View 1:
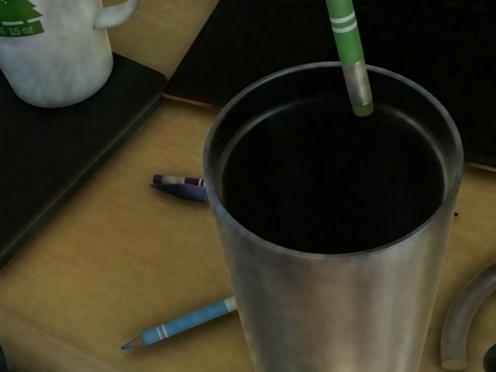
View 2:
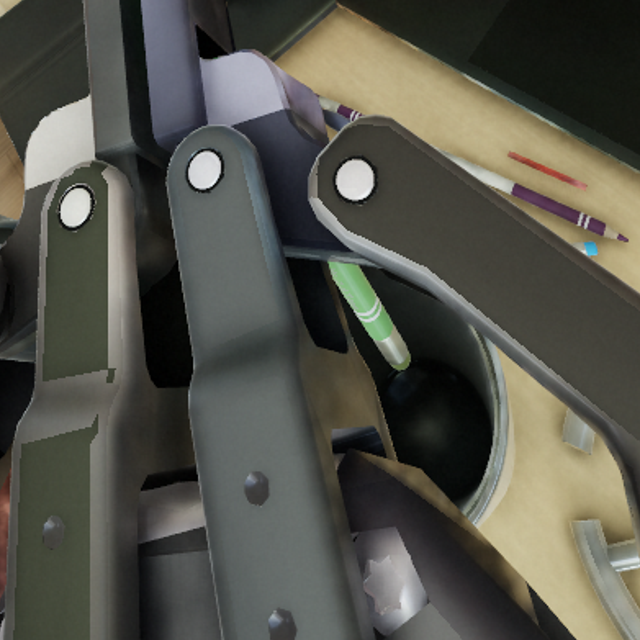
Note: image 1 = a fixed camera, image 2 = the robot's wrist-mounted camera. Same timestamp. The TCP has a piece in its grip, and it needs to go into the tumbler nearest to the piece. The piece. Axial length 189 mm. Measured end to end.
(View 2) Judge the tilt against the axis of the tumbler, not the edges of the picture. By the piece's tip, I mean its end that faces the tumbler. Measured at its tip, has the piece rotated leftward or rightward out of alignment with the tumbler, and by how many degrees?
Rightward, 5°
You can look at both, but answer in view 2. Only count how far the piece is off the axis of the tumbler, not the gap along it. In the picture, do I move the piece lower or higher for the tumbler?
Move it lower in the picture.
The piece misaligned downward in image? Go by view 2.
No
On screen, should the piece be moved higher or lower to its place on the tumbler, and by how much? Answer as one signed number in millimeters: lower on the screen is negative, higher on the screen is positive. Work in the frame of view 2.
-4.3 mm
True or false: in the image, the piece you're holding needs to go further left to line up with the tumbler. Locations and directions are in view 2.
True
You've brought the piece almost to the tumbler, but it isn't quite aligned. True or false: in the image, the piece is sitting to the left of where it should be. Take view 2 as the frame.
False
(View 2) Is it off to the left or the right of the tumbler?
right
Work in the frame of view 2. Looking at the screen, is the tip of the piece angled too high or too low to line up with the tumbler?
Too low
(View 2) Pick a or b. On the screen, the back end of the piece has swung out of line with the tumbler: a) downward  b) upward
b
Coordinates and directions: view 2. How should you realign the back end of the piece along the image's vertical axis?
Tilt it down
